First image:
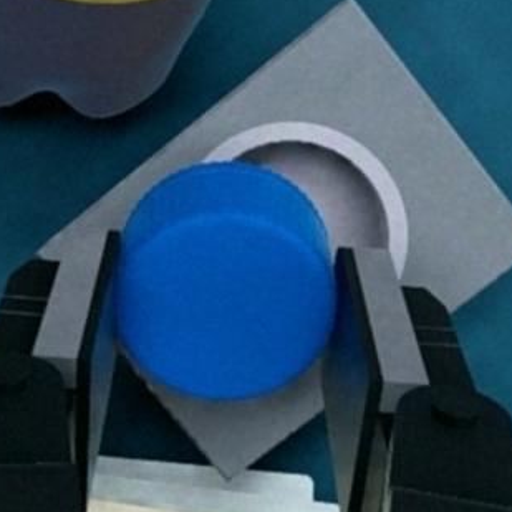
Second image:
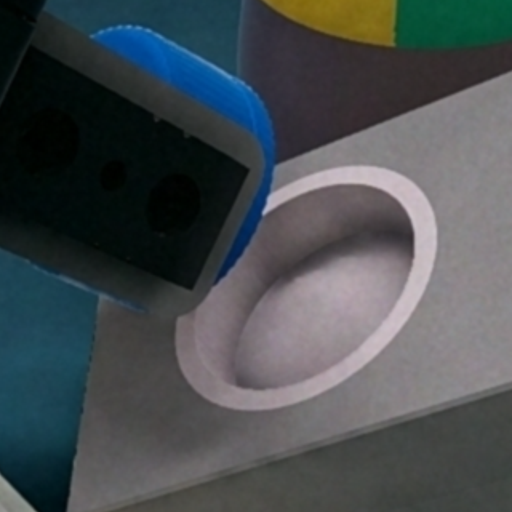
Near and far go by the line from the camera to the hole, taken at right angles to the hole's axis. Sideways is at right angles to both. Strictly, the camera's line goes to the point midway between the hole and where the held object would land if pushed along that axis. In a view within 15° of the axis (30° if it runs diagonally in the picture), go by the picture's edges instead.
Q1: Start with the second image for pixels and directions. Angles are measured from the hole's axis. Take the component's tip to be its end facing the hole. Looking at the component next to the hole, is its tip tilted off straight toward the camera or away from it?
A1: Its tip is tilted off away from the camera.
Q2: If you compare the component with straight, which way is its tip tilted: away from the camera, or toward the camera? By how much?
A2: Away from the camera, 6.5 degrees
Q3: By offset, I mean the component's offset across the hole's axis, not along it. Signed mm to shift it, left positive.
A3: -3.9 mm
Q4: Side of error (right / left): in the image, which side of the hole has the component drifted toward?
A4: Left
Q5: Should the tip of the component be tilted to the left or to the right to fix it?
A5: The tip should be tilted to the left.
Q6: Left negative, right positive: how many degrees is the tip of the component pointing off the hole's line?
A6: 17.9°
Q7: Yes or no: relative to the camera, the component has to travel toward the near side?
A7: Yes
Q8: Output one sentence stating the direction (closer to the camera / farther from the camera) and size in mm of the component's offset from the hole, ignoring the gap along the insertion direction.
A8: The component is 9.7 mm farther from the camera.
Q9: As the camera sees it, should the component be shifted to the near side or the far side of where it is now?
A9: the near side
